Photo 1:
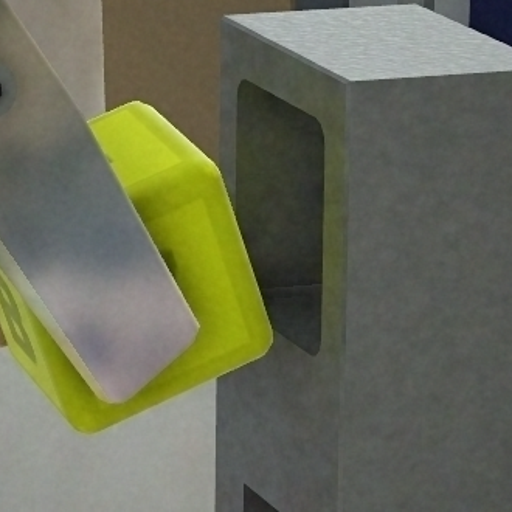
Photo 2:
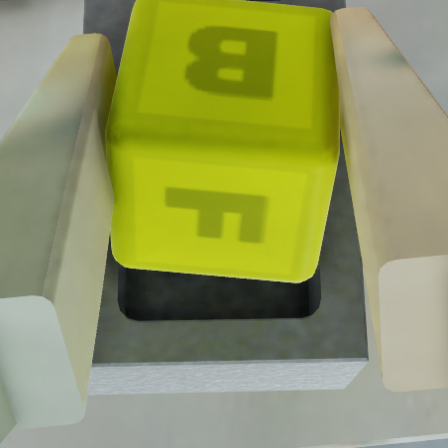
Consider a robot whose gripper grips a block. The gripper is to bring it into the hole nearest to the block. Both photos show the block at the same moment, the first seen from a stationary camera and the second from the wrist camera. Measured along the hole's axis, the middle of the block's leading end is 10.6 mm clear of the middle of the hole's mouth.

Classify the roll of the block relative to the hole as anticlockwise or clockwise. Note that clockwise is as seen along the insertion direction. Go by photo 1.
clockwise
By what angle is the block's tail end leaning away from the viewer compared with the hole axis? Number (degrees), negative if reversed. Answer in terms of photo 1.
+7.3
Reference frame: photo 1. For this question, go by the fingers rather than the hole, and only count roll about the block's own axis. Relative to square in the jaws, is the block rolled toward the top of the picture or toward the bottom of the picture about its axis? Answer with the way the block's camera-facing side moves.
down
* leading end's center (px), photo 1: (213, 219)
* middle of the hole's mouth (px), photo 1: (278, 215)
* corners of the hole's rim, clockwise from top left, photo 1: (237, 74), (325, 122), (320, 362), (234, 301)
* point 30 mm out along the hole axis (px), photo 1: (93, 229)
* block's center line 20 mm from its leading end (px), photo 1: (96, 272)
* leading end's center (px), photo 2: (220, 204)
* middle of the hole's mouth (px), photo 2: (219, 221)
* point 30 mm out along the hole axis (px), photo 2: (223, 164)
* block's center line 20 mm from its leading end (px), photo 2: (226, 126)
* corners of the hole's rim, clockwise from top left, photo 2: (121, 130), (313, 130), (322, 317), (116, 321)
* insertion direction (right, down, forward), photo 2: [-0.08, 0.37, 0.93]
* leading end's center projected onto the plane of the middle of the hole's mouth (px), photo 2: (219, 222)
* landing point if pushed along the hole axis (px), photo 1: (278, 214)
